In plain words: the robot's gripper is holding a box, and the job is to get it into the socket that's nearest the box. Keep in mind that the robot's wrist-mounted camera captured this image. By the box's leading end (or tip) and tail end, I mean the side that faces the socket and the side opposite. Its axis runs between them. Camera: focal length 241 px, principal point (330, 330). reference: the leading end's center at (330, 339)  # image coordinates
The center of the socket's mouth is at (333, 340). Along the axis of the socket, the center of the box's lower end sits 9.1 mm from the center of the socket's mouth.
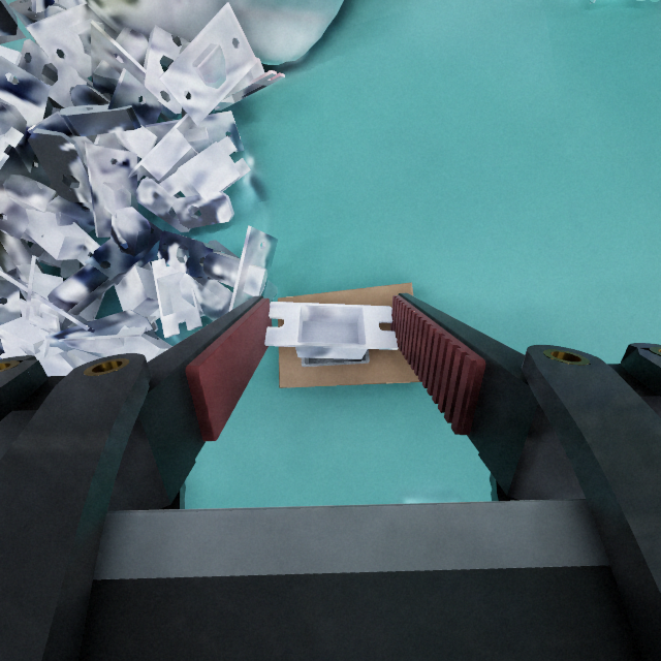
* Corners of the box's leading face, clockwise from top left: (300, 320), (359, 322), (362, 360), (297, 358)
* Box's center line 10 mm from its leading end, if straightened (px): (325, 337)
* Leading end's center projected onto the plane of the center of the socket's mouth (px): (333, 341)
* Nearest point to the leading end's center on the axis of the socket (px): (330, 338)
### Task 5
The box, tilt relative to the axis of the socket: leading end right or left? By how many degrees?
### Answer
Left, 14 degrees
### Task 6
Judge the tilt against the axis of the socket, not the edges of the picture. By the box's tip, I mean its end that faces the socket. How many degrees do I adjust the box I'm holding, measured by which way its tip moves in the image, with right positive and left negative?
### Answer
14°
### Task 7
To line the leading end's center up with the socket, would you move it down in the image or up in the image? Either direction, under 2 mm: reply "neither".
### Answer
neither
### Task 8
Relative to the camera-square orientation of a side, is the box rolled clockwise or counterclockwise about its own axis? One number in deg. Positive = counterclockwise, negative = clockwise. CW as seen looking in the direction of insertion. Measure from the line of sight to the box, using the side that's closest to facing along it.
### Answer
6
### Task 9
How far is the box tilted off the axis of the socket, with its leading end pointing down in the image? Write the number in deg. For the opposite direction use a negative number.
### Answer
24
